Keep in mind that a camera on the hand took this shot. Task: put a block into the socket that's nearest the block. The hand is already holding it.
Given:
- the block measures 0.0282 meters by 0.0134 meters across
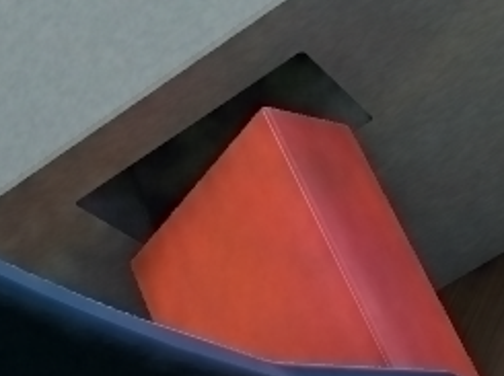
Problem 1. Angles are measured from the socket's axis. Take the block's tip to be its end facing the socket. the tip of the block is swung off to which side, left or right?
left
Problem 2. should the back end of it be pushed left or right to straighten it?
left
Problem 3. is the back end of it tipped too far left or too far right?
right
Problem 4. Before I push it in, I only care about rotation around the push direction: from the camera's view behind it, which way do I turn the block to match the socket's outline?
Clockwise
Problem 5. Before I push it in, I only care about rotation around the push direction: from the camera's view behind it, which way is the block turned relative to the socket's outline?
Counterclockwise
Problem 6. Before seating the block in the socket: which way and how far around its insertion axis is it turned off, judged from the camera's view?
counterclockwise 20°
